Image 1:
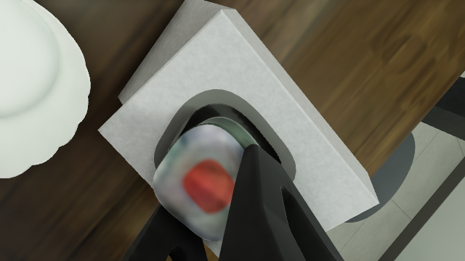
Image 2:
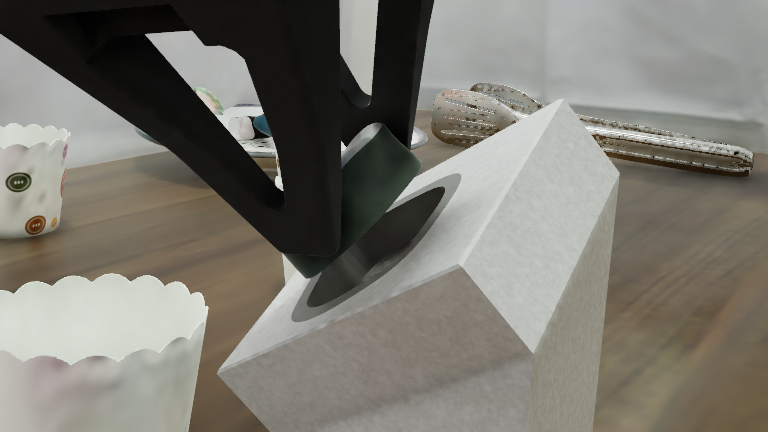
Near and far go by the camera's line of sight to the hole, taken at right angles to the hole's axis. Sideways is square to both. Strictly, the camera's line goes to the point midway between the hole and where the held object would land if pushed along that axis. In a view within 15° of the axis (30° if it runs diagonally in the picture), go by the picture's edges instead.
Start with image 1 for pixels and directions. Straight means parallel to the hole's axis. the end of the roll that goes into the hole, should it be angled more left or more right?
left
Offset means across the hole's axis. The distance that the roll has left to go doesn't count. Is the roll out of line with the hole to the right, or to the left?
right
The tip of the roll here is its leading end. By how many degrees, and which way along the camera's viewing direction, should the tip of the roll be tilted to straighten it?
5° toward the camera
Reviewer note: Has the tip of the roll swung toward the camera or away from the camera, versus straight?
The tip has swung 5° away from the camera.
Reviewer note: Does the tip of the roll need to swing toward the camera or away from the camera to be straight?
The tip needs to swing 5° toward the camera.
